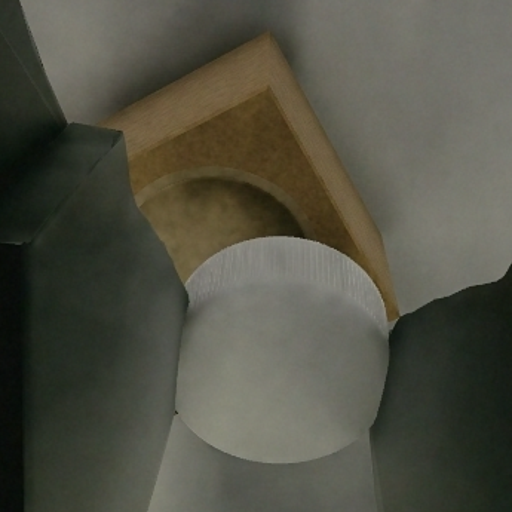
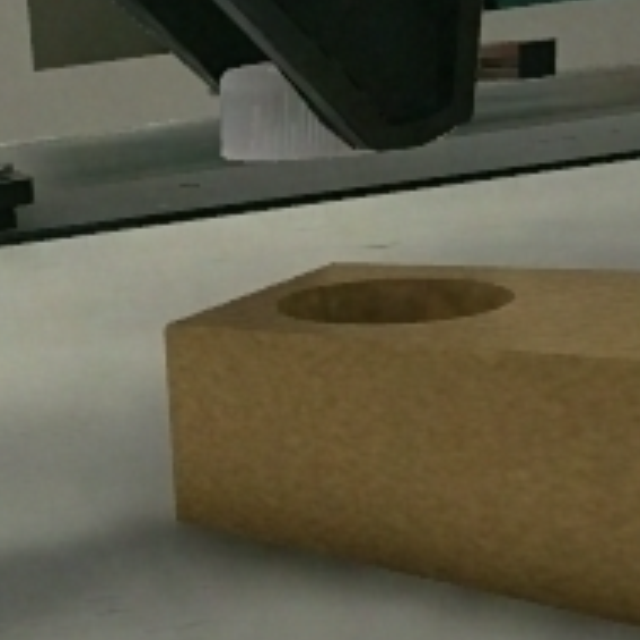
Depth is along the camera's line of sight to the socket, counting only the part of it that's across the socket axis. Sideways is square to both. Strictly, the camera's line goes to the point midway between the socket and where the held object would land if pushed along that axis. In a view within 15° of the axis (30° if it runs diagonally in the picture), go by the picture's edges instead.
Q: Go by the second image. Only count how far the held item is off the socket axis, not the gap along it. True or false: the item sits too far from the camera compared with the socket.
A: True
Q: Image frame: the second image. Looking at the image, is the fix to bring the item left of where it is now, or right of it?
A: The fix is to bring it right.
